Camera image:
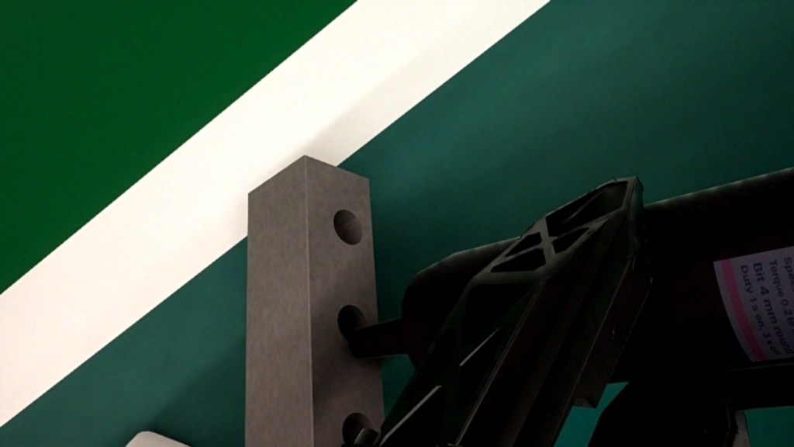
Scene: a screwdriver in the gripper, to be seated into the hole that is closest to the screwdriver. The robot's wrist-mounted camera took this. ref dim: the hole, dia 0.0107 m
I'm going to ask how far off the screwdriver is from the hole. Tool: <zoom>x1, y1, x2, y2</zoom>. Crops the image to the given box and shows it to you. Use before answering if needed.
<zoom>270, 287, 430, 447</zoom>
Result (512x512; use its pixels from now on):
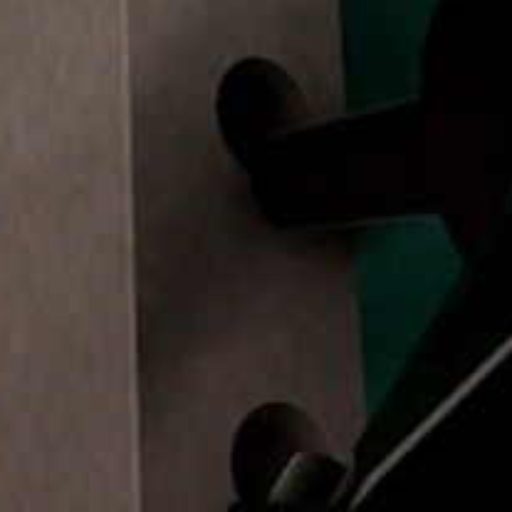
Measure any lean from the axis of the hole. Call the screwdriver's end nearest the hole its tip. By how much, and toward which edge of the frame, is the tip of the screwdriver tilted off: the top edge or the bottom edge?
8.3° toward the top edge
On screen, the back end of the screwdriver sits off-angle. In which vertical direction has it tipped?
Down
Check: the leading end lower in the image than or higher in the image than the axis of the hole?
Lower
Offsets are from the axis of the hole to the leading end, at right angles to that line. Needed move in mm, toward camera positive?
-1.9 mm
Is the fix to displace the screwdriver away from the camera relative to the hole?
Yes
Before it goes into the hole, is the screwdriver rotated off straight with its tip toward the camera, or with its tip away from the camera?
It's rotated with its tip toward the camera.
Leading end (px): [284, 182]
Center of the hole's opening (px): [265, 119]
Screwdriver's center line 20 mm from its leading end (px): [473, 148]
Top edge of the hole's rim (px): [242, 59]
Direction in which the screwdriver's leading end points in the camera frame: [-0.77, 0.23, 0.60]
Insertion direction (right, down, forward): [-0.68, 0.36, 0.64]
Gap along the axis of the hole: 1.4 mm
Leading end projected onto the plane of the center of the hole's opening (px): [273, 186]
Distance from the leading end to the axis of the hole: 5.7 mm
